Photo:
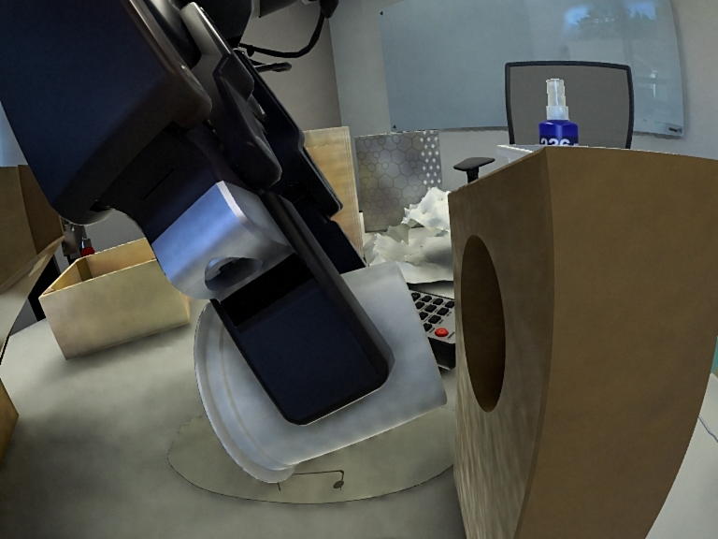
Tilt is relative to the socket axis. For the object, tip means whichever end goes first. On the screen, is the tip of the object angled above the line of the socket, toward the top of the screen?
Yes

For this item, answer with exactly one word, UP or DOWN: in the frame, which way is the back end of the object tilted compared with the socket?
DOWN
